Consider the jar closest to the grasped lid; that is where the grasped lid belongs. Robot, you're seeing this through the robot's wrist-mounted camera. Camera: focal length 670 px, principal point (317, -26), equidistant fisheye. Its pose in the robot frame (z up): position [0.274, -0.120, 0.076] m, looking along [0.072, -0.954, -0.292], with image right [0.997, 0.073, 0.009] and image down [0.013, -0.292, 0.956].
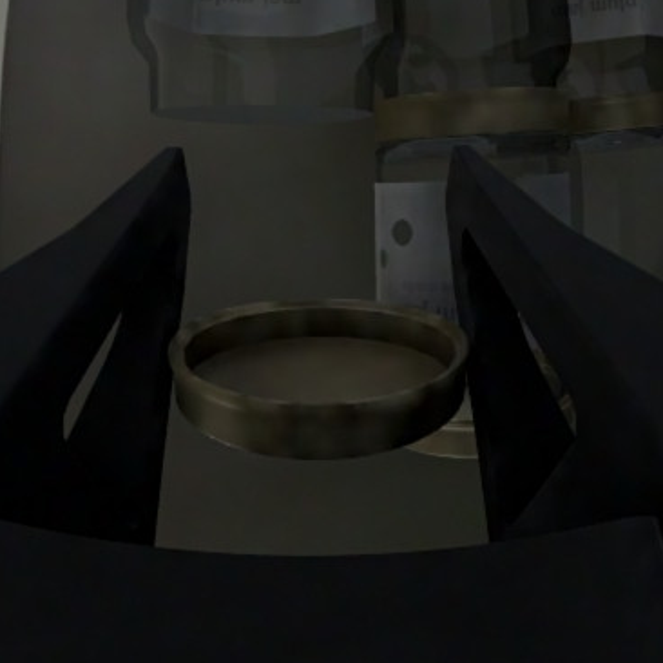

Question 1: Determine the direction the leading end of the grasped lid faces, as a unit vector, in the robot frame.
[-0.01, 0.12, -0.99]

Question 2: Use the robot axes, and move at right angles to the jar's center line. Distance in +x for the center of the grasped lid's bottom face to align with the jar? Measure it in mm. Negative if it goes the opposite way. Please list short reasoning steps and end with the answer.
Move right ≈ -9.6 mm, along [1.00, 0.03, 0.00]
Move away from the camera ≈ 15.5 mm, along [0.03, -1.00, 0.00]
x: -9.6 × 1.0 + 15.5 × 0.03 = -9.1 mm
Final answer: -9.1

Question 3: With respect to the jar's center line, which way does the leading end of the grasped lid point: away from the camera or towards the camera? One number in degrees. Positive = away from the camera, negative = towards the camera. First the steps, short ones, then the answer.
If it were straight, the grasped lid would be seen about 104° from end-on
It's seen about 111° from end-on
Its back end leans 111 - 104 = 7° away from the camera, so its leading end points towards the camera
Final answer: -7

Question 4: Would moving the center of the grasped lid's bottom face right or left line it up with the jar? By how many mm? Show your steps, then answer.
Leading end at (319, 340), jar at (261, 116)
Gap along the axis ≈ 38.2 mm
Pushed straight on, it lands at (317, 108)
Its miss has a component of 55.4 px right
Scale that way ≈ 5.78 px/mm
Offset = 55.4 / 5.78 = 9.6 mm
Final answer: left, 9.6 mm

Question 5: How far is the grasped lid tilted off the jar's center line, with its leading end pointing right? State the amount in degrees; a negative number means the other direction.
0

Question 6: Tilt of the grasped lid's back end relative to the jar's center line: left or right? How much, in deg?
0°

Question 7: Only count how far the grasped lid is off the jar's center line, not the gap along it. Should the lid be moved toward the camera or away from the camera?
away from the camera

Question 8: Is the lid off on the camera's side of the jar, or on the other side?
the camera's side

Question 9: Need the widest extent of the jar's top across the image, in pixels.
224 px

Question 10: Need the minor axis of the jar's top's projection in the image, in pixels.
19 px

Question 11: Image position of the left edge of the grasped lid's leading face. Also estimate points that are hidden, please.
(169, 338)

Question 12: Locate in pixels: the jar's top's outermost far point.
(265, 124)

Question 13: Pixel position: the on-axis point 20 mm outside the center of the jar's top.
(261, 224)

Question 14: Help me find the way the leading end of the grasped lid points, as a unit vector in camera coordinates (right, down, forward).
[-0.01, -0.98, 0.18]

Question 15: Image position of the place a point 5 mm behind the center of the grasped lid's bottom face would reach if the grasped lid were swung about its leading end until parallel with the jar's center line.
(319, 369)
